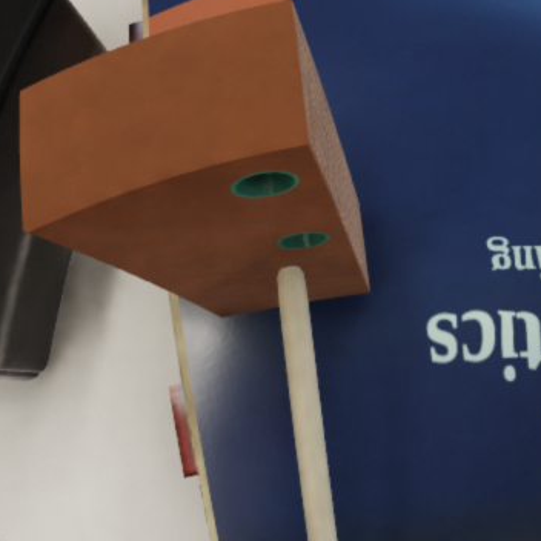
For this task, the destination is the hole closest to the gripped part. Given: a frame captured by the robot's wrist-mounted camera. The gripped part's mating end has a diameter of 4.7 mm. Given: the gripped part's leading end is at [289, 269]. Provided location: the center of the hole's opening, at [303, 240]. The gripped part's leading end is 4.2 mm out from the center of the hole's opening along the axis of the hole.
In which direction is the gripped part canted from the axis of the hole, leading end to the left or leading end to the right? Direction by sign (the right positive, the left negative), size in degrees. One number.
1

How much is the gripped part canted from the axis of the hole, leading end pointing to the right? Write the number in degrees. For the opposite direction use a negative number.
1

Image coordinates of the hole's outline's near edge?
[302, 233]

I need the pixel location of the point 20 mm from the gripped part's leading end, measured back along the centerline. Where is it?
[302, 379]

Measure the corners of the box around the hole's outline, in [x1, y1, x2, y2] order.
[280, 233, 326, 247]

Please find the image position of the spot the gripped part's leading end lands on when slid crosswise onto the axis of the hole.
[305, 263]

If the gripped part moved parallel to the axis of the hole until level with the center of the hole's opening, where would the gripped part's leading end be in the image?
[287, 247]
